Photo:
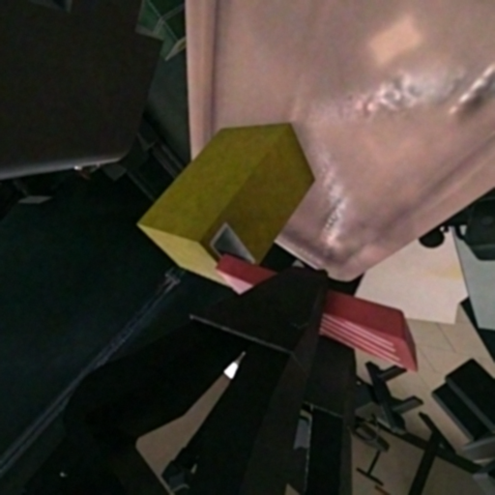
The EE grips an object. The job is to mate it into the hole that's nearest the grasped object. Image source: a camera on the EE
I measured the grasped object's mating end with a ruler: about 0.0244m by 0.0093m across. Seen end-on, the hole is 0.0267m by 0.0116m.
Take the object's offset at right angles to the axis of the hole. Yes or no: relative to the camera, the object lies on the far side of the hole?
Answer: No

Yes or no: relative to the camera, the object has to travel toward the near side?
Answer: No

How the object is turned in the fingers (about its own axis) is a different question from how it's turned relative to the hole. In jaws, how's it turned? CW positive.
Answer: -7°

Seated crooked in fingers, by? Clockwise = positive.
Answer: -7°

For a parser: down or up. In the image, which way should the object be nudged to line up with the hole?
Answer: up

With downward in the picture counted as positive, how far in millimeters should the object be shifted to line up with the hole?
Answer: -10.0 mm
